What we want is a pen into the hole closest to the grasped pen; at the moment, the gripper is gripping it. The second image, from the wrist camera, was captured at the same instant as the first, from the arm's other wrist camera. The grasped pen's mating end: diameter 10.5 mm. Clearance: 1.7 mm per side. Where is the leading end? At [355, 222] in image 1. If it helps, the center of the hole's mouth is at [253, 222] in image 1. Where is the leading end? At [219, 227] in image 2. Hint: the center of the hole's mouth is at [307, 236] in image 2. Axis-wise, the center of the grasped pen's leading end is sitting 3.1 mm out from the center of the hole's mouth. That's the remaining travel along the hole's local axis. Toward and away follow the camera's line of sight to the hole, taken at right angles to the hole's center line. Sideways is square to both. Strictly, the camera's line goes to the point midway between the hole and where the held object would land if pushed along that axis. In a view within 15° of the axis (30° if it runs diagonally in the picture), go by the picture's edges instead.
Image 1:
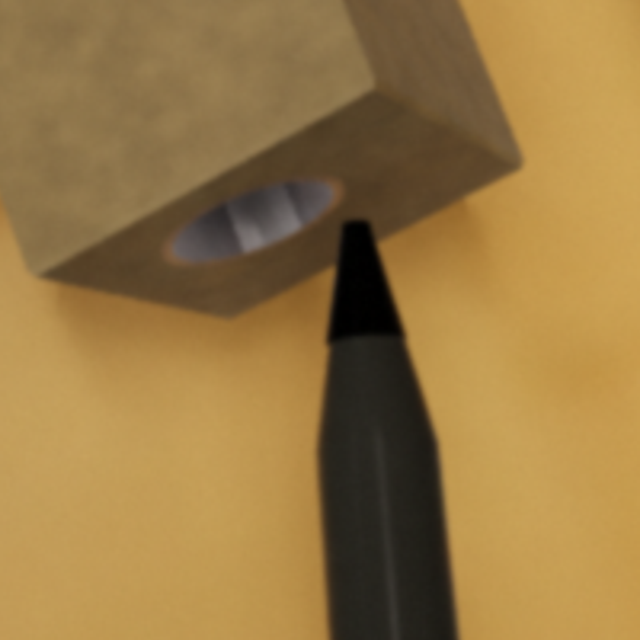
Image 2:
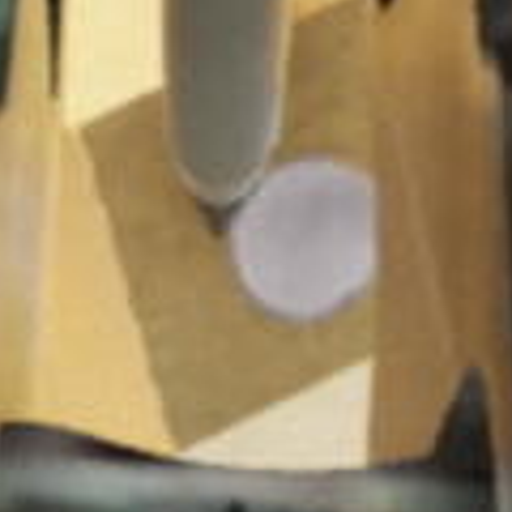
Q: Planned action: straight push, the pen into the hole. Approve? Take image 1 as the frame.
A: Not yet. Tilt the pen's rear end 16° to the right and 4° toward the viewer, pivoting on its leading end. Move the pen 7.7 mm to the left. Then guide it straight in.
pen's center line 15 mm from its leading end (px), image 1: [371, 406]
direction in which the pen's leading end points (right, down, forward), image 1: [-0.09, -1.00, 0.04]
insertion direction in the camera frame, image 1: [-0.36, -0.93, 0.12]
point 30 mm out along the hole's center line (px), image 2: [222, 91]
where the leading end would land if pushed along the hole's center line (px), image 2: [228, 240]
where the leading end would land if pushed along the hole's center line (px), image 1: [342, 188]

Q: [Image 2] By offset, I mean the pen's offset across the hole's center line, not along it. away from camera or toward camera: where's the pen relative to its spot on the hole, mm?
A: away from camera, 4.3 mm
